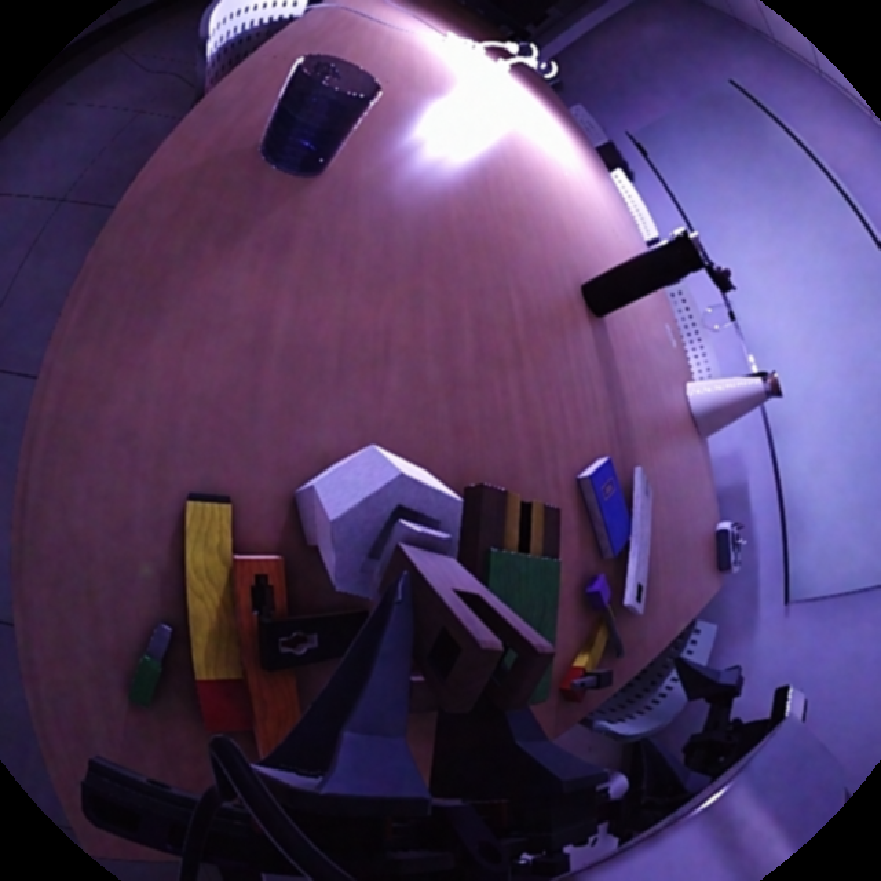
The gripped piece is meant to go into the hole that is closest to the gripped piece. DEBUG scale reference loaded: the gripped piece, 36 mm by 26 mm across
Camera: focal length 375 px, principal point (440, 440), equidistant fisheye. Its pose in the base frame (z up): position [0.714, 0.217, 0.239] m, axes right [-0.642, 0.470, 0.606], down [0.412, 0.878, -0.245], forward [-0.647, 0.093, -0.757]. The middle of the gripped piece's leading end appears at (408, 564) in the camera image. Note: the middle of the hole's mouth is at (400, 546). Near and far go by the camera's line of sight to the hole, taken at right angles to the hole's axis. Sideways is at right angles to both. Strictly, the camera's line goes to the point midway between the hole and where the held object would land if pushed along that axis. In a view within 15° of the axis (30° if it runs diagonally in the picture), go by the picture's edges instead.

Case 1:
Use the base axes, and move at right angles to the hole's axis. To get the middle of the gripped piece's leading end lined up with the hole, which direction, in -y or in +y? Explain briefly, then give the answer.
Move right ≈ 2.1 mm, along [-0.90, -0.10, 0.42]
Move away from the camera ≈ 3.2 mm, along [-0.25, 0.92, -0.32]
y: 2.1 × -0.1 + 3.2 × 0.92 = 2.7 mm
Answer: +y

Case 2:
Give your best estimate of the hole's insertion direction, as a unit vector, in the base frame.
[-0.35, -0.39, -0.85]

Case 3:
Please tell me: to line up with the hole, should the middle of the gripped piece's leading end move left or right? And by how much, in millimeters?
Right, 2.1 mm

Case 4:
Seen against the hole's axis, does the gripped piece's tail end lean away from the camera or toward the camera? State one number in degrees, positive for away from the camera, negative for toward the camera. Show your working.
If it were straight, the gripped piece would be seen about 42° from end-on
It's seen about 30° from end-on
Its tail end leans 42 - 30 = 12° toward the camera, so its leading end points away from the camera
Answer: -12

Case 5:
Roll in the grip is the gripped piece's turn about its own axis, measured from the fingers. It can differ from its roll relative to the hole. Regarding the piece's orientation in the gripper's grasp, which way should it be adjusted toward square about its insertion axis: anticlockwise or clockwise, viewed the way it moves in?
Clockwise

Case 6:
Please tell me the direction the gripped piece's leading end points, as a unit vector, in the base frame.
[-0.40, -0.18, -0.90]

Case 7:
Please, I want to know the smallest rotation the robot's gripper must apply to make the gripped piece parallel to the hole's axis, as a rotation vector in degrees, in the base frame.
[-11, -1, 5]

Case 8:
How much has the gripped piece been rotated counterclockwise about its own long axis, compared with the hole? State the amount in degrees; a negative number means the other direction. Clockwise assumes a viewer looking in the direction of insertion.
5

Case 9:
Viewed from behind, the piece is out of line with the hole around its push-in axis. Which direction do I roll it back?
Clockwise
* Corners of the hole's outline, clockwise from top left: (397, 503), (442, 521), (404, 583), (357, 571)
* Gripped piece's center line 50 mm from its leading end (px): (456, 626)
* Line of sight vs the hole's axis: 40°
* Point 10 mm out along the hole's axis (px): (409, 557)
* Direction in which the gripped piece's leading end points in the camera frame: [-0.37, -0.10, 0.92]
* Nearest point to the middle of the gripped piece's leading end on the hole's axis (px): (415, 565)
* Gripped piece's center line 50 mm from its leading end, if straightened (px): (470, 642)
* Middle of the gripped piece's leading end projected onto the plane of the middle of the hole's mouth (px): (393, 545)
